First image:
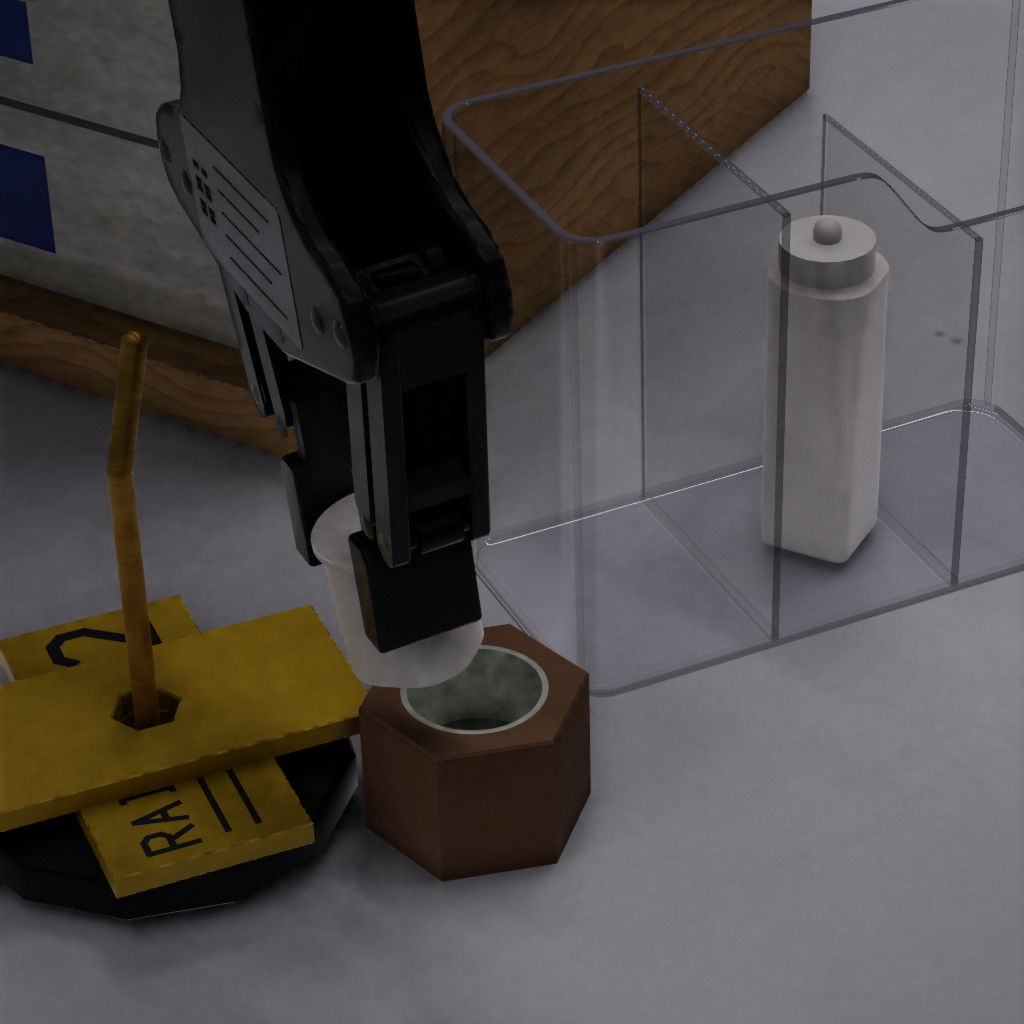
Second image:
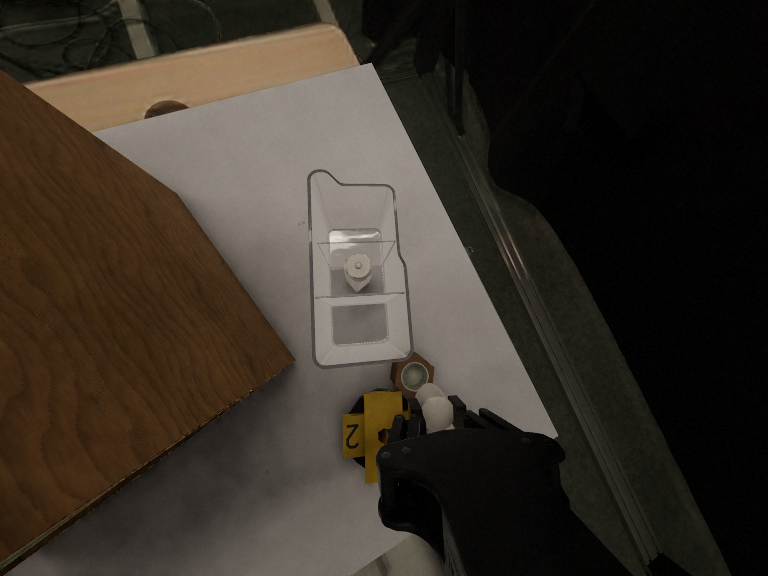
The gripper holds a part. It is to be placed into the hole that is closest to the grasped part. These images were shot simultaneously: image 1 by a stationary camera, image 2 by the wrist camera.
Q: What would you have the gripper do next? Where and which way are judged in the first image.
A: Swing the part's rear end 9° right, pivoting on its leading end. Shift the part 9.5 mm right and 11.1 mm to the far side. Then slide it straight in.
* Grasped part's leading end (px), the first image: [417, 649]
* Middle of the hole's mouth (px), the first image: [474, 688]
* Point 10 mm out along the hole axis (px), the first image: [472, 642]
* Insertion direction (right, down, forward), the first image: [0.02, 0.83, 0.56]
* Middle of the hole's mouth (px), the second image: [414, 376]
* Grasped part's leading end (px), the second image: [429, 396]
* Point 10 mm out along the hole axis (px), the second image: [417, 379]
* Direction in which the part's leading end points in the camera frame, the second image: [-0.05, 0.00, 1.00]
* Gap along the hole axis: 17.3 mm
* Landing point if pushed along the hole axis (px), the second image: [423, 390]
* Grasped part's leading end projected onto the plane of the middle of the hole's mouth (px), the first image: [421, 729]

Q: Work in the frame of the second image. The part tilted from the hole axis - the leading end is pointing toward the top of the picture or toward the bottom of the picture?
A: Up

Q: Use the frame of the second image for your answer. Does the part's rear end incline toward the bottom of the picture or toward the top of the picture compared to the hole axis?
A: Down
